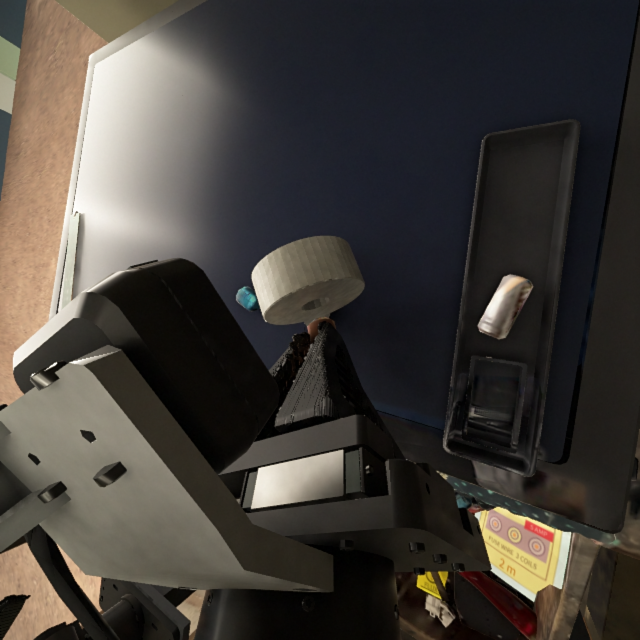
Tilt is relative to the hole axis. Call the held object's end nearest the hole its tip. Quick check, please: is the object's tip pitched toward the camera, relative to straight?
No
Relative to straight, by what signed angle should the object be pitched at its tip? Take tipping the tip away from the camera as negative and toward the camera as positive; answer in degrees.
+8.7°
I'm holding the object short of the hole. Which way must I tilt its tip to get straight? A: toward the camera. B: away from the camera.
A
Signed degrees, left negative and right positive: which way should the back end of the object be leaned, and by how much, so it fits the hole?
+6.5°
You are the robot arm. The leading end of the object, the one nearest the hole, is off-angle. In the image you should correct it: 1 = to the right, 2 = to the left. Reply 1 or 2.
2
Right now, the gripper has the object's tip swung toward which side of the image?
Right
